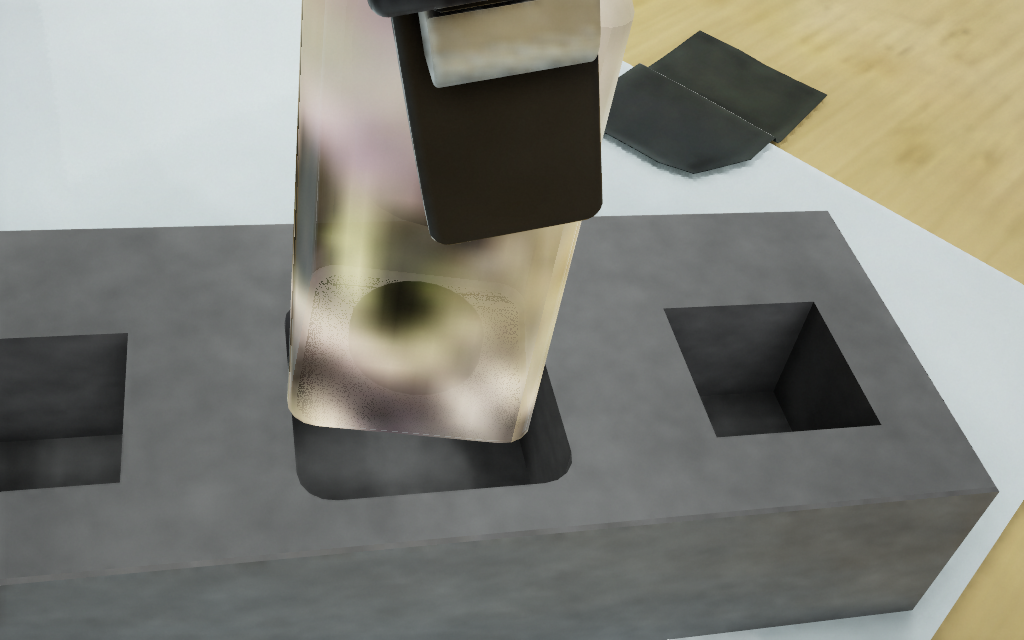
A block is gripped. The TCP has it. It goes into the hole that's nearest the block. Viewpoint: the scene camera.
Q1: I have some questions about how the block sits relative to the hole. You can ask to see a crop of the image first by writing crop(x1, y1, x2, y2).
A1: crop(190, 120, 660, 590)
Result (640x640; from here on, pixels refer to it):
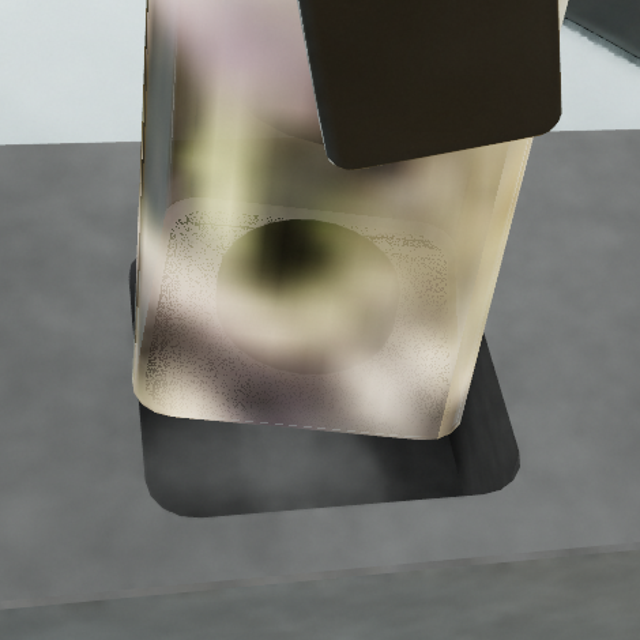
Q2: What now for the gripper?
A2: Tilt the block's top 2° closer to the camera, pivoting on its bottom. Roll it 11° counterclockwise, as seen from its top. Move the block 2.2 mm right and 4.9 mm closer to the camera. Then push it straight in.
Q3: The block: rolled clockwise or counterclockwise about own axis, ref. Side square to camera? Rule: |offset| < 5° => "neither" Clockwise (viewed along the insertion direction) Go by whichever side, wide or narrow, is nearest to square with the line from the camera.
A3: neither
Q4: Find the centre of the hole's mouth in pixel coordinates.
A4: (317, 361)
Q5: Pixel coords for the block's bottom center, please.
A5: (304, 316)
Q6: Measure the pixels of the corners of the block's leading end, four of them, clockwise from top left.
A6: (166, 199), (454, 231), (462, 449), (126, 418)
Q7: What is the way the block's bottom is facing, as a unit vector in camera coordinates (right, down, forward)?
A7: [-0.16, 0.73, 0.67]
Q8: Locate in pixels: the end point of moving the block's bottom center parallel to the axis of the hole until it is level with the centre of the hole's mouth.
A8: (303, 330)
